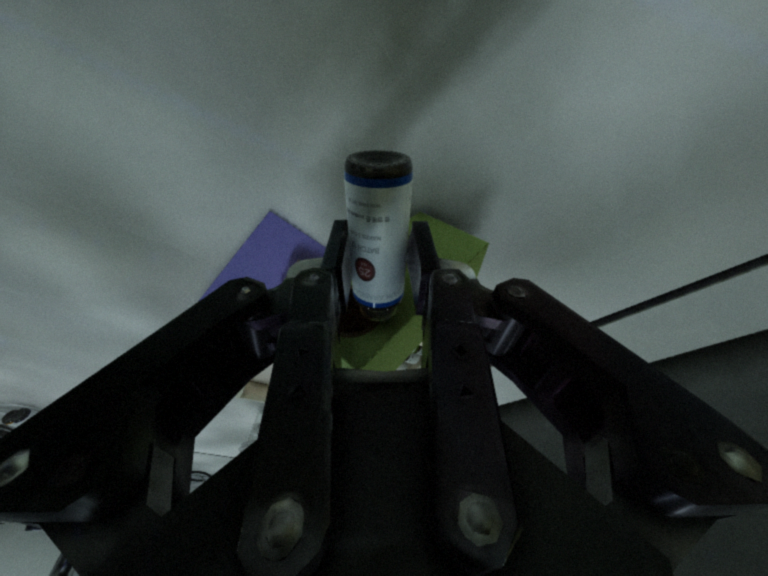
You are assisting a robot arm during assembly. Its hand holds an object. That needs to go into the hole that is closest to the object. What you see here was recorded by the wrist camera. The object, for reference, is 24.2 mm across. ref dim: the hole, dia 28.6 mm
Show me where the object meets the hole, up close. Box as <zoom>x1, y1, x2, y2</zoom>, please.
<zoom>220, 80, 530, 390</zoom>
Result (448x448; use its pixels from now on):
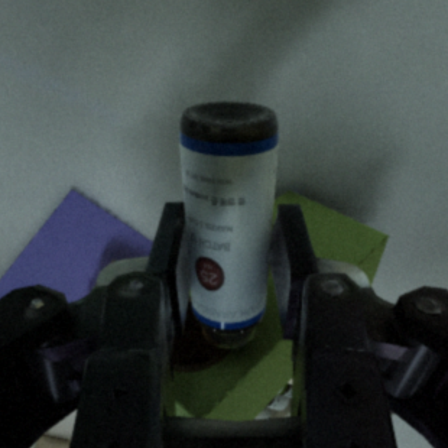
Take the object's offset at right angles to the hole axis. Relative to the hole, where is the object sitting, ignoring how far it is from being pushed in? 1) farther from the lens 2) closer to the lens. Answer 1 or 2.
2
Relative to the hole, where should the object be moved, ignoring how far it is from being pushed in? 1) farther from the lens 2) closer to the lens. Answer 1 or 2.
1
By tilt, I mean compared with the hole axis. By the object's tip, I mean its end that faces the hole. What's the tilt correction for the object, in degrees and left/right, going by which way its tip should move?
2° right
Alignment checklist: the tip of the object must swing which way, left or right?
right
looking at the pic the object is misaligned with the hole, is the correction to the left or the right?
to the left
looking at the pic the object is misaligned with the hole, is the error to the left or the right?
to the right
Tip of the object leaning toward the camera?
Yes
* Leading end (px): (228, 329)
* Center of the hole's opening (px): (189, 331)
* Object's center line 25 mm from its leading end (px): (228, 269)
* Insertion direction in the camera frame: [0.00, 0.67, 0.74]
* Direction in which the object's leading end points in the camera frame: [-0.01, 0.78, 0.63]
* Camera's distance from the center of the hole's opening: 14.4 cm
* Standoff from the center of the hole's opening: 4.7 mm
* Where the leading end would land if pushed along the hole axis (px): (229, 337)
